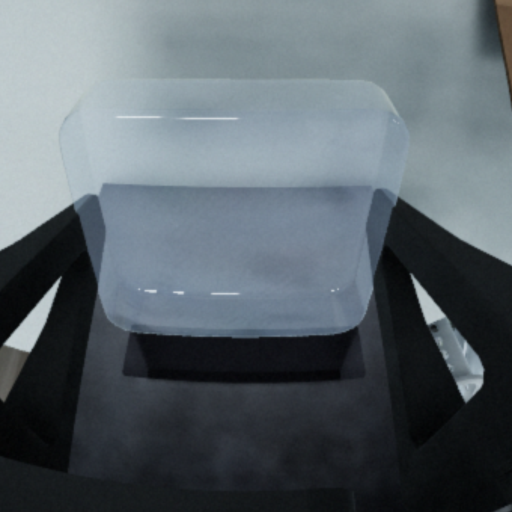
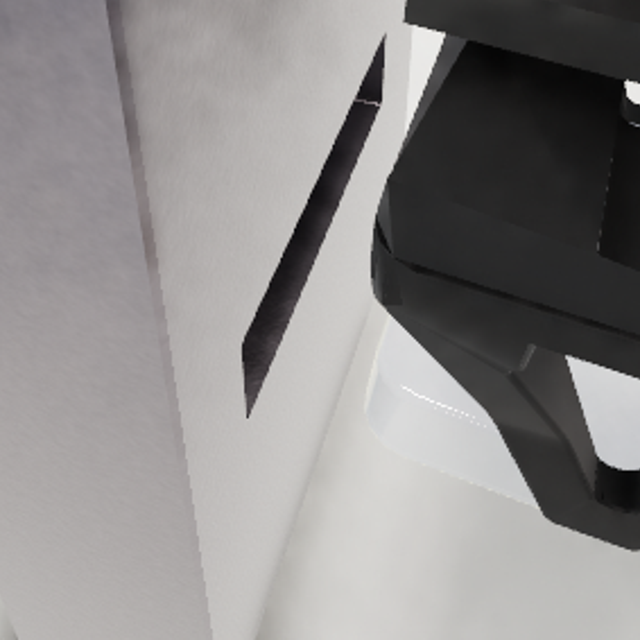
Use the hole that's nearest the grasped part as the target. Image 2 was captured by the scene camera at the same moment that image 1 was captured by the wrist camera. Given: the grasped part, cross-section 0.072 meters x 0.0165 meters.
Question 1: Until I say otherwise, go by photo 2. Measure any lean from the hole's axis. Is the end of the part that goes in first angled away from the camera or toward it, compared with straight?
toward

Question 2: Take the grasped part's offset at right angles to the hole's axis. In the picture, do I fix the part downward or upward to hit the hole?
Fix it upward in the picture.

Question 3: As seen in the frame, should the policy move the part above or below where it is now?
Above

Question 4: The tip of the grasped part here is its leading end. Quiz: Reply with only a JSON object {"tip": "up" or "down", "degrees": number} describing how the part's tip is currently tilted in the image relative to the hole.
{"tip": "up", "degrees": 4}

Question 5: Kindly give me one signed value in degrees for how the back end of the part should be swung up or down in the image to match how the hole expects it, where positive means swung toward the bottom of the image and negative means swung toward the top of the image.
-4°

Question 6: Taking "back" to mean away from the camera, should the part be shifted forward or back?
forward

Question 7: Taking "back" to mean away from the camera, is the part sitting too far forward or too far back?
too far back
